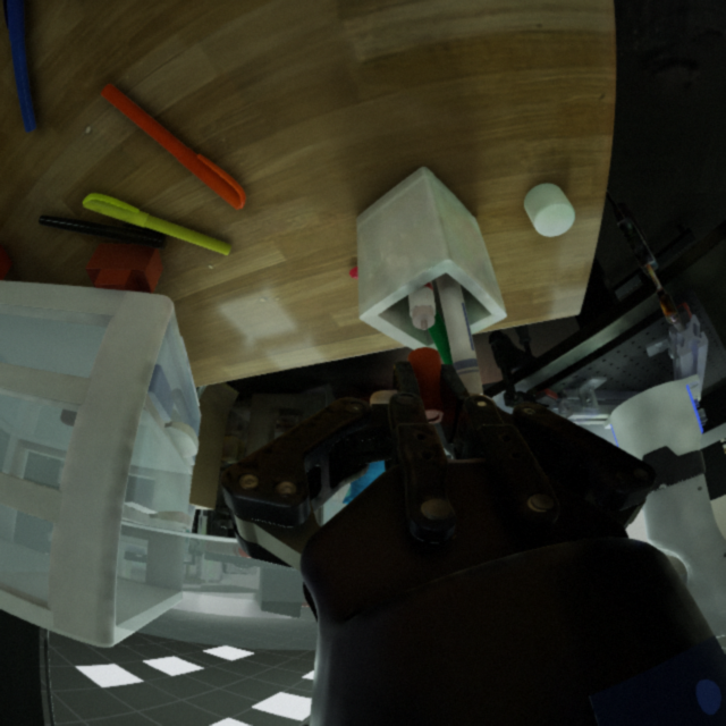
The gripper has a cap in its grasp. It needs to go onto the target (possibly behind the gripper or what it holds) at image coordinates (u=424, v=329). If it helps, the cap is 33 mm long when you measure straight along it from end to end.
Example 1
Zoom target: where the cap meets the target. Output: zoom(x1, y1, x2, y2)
zoom(340, 290, 480, 430)
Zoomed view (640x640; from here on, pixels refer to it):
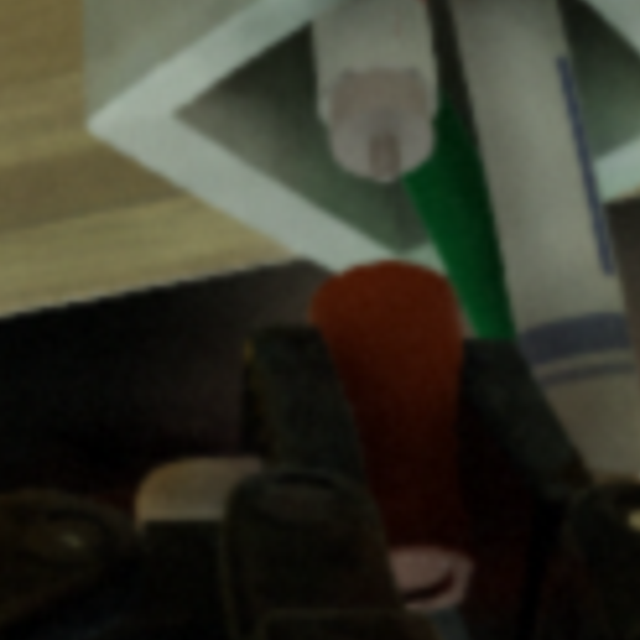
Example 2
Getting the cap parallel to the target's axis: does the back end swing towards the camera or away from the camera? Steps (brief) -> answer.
Leading end at (383,306)
30 mm back along its center line: (407,555)
If it were straight, that would be at (411,571)
The difference has a component of 14.1 px towards the camera
At about 3.73 px/mm, that's 14.1 / 3.73 = 3.8 mm
Its back end leans asin(3.8 / 30) = 7° that way, so its leading end points away from the camera
=> Away
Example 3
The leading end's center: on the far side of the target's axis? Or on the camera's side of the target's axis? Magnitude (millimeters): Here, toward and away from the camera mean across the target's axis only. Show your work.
Leading end at (383,306), target at (386,178)
Gap along the axis ≈ 18.7 mm
Pushed straight on, it lands at (365,162)
Its miss has a component of 18.3 px towards the camera
Scale that way ≈ 5.07 px/mm
Offset = 18.3 / 5.07 = 3.6 mm
=> Camera's side, 3.6 mm
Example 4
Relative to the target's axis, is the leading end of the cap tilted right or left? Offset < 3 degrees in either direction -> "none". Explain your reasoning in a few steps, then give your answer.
Leading end at (383,306)
30 mm back along its center line: (407,555)
If it were straight, that would be at (411,571)
The difference has a component of 2.5 px left
At about 10.33 px/mm, that's 2.5 / 10.33 = 0.2 mm
Its back end leans asin(0.2 / 30) = 0° that way
=> none
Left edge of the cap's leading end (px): (308,314)
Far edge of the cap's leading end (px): (388,350)
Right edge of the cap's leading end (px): (457,298)
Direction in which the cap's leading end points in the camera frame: [0.02, -0.80, 0.60]
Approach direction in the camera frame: [-0.01, -0.87, 0.50]
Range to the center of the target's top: 18.7 cm
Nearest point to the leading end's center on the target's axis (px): (404,320)
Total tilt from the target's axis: 7 degrees
